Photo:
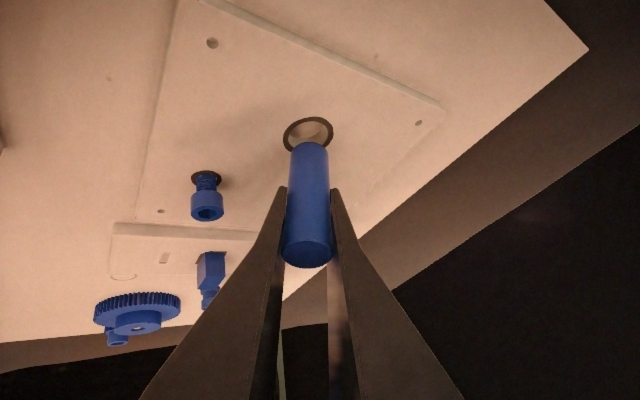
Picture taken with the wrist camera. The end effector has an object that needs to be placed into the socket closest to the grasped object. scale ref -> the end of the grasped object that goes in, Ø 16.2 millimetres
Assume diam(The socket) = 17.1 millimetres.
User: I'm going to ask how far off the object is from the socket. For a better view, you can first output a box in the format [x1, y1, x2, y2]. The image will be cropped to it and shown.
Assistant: [190, 70, 430, 310]
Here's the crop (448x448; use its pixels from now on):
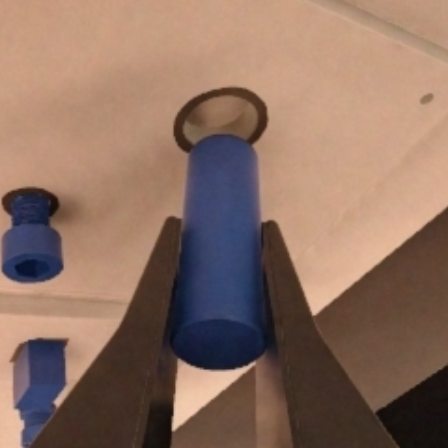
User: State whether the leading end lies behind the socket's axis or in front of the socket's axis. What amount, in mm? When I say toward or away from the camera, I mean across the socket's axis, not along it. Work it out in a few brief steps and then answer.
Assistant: Leading end at (223, 162), socket at (221, 125)
Gap along the axis ≈ 5.9 mm
Pushed straight in, it lands at (217, 143)
Its miss has a component of 16.3 px away from the viewer
Scale that way ≈ 3.03 px/mm
Offset = 16.3 / 3.03 = 5.4 mm
Final answer: Behind, 5.4 mm
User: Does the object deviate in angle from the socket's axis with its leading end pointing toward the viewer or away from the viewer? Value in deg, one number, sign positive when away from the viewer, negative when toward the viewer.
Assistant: 13
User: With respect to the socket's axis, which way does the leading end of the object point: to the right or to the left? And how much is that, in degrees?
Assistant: Right, 10°
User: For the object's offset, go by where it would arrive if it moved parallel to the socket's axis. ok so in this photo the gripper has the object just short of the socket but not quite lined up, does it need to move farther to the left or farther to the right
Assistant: farther to the right
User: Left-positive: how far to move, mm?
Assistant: -1.8 mm
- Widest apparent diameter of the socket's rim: 76 px
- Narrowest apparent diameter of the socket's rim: 53 px
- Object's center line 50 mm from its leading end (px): (219, 347)
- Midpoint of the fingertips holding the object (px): (224, 241)
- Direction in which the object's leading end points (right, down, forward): [-0.01, -0.72, 0.70]
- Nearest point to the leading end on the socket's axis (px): (226, 144)
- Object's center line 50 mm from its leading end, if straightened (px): (280, 366)
